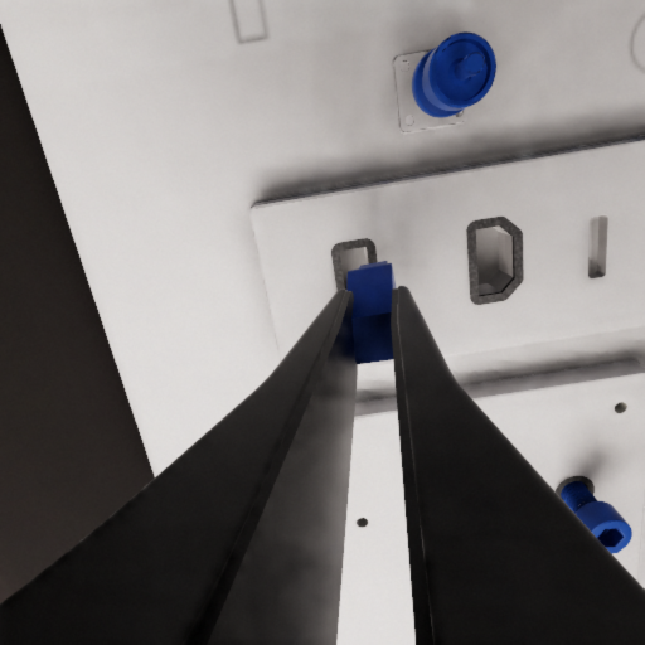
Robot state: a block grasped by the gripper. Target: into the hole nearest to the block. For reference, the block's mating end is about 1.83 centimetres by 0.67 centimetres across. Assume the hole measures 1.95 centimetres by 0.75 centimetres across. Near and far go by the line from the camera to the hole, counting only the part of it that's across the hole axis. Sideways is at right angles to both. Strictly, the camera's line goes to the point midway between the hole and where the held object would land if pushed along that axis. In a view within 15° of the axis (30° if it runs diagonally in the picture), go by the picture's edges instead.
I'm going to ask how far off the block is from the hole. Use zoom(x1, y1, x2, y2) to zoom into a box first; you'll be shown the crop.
zoom(290, 230, 440, 380)
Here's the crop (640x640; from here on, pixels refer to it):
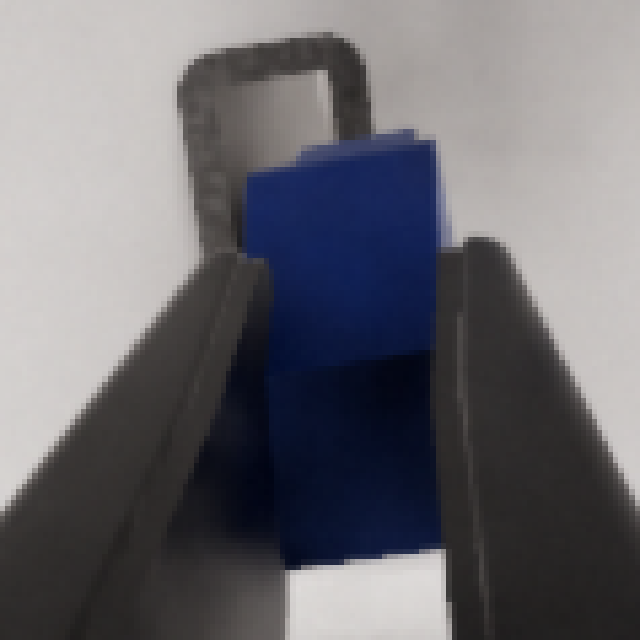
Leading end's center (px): (386, 291)
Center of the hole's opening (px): (291, 228)
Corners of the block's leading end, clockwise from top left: (298, 149), (416, 127), (471, 429), (359, 446)
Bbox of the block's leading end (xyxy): [298, 127, 471, 446]
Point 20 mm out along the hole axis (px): (326, 319)
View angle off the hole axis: 15°
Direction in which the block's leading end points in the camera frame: [0.16, -0.35, 0.92]
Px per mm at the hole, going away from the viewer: 15.2
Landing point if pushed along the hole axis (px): (359, 237)

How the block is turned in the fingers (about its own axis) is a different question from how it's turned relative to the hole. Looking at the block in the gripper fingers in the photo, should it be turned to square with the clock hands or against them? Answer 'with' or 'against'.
with

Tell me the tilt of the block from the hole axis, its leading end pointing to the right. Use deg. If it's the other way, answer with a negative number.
10

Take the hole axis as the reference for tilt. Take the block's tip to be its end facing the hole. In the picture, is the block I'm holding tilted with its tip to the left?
No

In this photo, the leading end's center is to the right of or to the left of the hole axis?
Right

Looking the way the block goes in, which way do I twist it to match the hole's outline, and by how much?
Clockwise, 4°

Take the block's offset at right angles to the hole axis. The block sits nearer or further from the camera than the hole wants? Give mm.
Further, 2 mm.

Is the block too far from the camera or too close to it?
Too far from the camera, by 2 mm.
